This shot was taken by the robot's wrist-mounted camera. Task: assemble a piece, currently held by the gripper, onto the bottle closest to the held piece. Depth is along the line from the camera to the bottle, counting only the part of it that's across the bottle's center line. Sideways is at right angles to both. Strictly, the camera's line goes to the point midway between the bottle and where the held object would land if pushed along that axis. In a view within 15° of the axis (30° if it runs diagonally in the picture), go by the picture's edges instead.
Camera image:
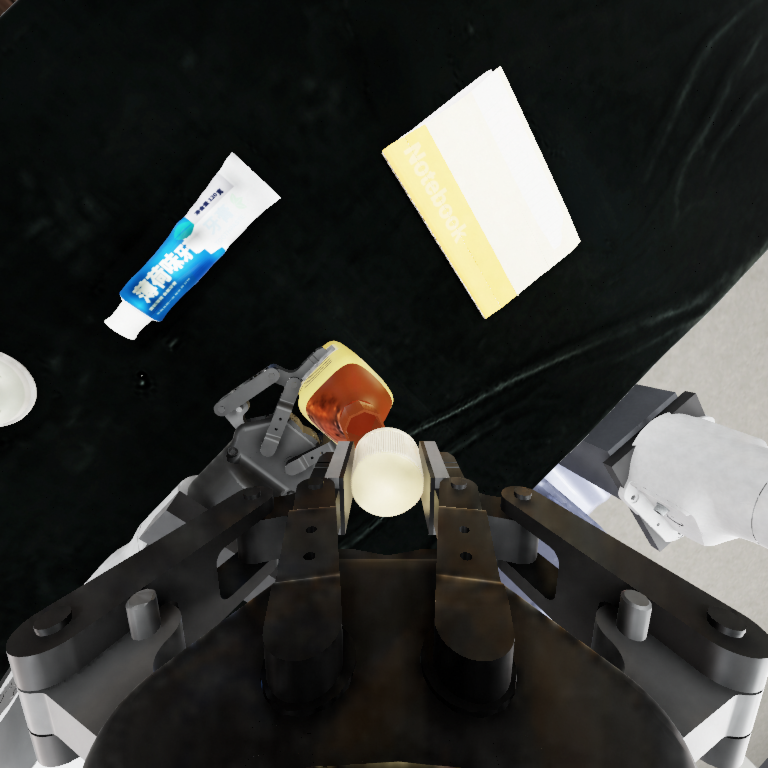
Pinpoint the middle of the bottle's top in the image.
[364, 430]

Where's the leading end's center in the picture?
[387, 457]

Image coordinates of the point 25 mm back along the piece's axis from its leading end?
[387, 485]

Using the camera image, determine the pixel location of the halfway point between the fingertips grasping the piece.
[386, 467]

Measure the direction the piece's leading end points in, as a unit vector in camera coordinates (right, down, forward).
[0.01, -0.25, 0.97]

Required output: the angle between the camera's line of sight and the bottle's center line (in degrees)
22°

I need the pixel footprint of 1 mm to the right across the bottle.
1.8

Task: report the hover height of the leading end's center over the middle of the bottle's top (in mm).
37.3 mm

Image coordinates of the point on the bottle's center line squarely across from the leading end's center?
[379, 456]

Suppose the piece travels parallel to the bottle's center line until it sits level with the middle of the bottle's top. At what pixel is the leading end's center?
[371, 431]

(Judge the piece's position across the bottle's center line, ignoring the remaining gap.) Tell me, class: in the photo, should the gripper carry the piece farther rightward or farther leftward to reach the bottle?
It should carry it farther leftward.

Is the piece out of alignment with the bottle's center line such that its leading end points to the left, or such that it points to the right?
right

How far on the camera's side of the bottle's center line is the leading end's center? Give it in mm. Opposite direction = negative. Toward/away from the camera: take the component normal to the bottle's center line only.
-2.7

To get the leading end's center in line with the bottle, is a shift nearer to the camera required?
yes
